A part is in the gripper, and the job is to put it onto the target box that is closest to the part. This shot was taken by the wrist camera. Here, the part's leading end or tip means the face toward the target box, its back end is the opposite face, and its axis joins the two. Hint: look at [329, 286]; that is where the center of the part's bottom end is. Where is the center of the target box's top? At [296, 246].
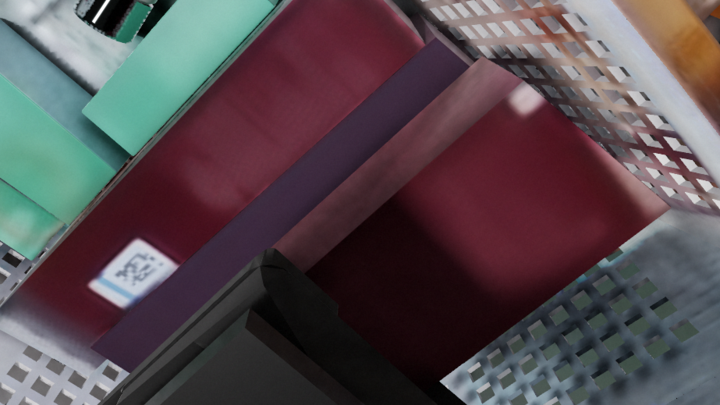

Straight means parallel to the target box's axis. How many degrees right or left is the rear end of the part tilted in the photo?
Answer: 3° left.
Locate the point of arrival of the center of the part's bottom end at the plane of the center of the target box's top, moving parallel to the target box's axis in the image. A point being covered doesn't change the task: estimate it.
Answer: [330, 251]
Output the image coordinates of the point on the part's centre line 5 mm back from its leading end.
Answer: [329, 292]
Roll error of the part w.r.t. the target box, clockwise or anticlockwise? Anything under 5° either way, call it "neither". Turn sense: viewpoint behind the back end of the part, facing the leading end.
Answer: neither
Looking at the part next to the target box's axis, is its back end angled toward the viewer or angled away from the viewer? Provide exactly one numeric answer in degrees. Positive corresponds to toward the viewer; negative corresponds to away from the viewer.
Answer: 7
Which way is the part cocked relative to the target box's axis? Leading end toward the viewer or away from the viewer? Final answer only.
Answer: away
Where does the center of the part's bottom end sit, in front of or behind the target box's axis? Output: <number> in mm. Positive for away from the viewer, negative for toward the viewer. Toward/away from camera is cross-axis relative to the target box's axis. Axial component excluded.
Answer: 1.8
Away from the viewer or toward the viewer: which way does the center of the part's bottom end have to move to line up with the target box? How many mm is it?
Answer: 1.8 mm toward
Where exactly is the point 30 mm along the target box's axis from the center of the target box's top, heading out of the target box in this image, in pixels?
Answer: [291, 287]
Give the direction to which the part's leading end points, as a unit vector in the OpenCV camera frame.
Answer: [0.00, -0.32, 0.95]
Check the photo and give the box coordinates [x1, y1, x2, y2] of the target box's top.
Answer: [91, 55, 535, 398]
